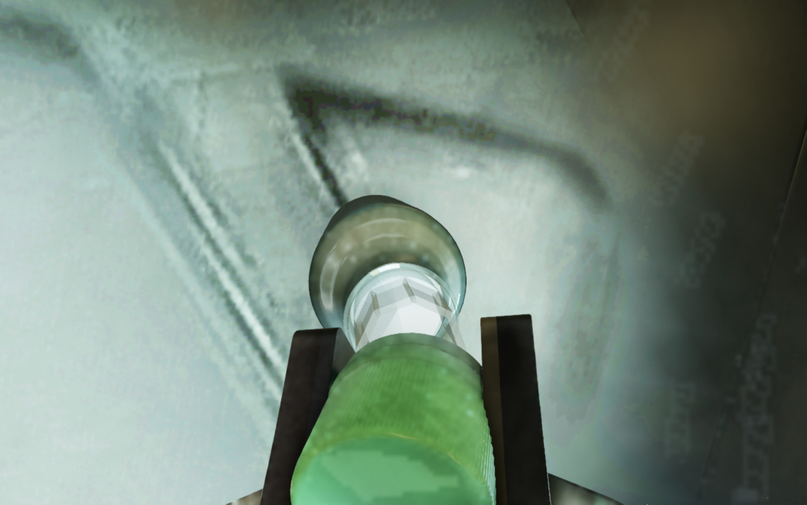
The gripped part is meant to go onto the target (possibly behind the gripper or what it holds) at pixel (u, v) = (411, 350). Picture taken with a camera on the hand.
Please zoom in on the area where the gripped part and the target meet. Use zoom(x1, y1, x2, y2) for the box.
zoom(210, 145, 570, 505)
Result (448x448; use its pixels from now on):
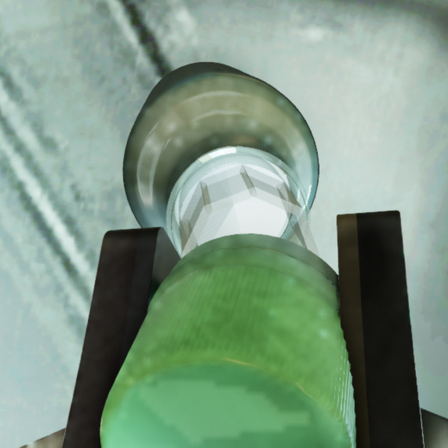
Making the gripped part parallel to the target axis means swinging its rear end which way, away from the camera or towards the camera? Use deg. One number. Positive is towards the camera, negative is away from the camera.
8
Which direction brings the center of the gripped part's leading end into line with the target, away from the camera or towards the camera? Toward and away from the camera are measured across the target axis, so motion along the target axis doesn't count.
towards
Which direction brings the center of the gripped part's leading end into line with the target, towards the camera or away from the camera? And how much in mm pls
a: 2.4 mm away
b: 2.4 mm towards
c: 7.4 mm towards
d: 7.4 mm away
b
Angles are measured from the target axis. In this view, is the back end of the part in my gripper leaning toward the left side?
Yes
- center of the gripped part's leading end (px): (257, 321)
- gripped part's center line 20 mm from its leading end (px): (227, 441)
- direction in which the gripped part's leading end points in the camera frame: [0.17, -0.35, 0.92]
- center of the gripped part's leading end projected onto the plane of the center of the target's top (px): (243, 274)
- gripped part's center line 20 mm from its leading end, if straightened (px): (281, 402)
